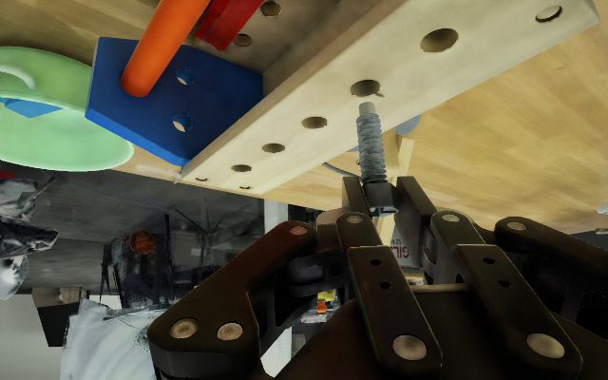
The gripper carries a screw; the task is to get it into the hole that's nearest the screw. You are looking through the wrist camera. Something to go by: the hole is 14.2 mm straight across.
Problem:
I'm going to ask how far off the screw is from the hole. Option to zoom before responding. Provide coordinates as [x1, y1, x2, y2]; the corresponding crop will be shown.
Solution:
[300, 50, 430, 180]
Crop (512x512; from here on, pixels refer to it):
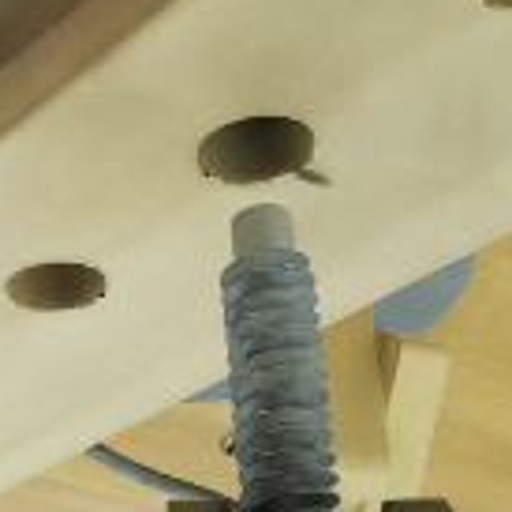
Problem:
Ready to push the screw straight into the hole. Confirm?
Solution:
No. Move the screw 2.2 mm to the far side. Then push it straight in.
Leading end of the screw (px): (260,217)
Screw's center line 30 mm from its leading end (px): (285,456)
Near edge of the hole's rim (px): (252,117)
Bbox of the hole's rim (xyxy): [196, 117, 316, 184]
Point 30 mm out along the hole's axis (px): (279,379)
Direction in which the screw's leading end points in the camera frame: [-0.04, -0.95, 0.31]
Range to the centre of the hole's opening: 19.7 cm
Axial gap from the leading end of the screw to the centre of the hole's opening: 10.2 mm
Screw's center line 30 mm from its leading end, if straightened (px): (285,455)
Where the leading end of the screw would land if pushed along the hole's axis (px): (253,142)
